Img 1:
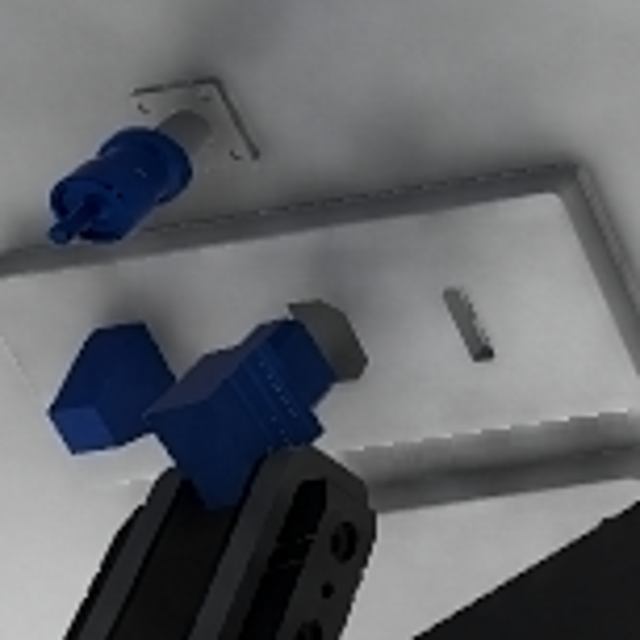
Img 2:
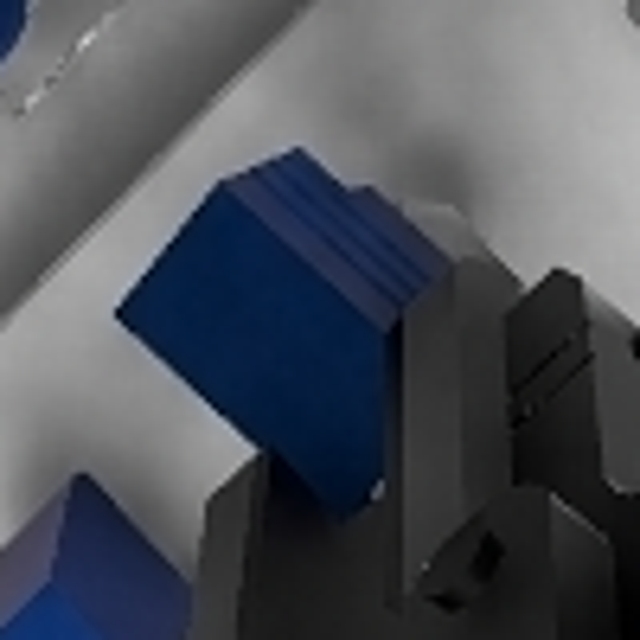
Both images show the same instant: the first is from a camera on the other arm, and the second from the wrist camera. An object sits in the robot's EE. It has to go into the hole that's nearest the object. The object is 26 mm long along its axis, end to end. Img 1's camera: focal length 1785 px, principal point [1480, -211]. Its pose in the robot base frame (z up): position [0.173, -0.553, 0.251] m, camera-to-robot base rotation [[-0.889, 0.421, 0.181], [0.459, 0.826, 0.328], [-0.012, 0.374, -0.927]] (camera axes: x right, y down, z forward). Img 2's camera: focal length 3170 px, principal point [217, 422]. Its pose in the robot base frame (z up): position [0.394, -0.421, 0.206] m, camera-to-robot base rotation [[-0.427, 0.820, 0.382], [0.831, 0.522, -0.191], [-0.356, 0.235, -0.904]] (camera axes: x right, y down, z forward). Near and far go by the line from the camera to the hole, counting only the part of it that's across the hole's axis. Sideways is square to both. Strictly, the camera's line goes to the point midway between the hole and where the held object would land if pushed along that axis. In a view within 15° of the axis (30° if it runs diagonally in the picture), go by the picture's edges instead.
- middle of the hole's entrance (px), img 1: [331, 341]
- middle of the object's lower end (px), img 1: [300, 355]
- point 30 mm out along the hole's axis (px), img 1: [225, 456]
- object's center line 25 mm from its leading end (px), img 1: [209, 452]
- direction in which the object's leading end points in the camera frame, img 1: [0.00, -0.36, 0.93]
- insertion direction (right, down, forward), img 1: [0.01, -0.37, 0.93]
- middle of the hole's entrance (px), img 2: [455, 304]
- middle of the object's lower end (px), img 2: [399, 282]
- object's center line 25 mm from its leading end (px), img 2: [284, 352]
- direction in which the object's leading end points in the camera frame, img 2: [0.36, -0.22, 0.91]
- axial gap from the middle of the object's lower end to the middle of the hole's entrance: 8.3 mm
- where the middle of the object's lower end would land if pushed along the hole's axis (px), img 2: [433, 261]
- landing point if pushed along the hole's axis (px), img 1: [328, 325]

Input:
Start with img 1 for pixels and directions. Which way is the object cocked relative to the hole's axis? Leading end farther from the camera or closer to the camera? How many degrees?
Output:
farther, 1°

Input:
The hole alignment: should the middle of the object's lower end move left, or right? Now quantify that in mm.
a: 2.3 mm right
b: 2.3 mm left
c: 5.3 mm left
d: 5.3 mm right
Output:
a

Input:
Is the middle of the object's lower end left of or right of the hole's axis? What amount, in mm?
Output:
left, 2.3 mm

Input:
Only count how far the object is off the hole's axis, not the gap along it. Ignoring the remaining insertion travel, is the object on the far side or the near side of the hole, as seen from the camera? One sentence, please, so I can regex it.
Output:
It is on the near side.

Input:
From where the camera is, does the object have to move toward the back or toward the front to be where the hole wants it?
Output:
back

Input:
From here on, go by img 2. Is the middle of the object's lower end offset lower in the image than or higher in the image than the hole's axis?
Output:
higher

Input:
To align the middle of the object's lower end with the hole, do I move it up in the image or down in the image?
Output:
down
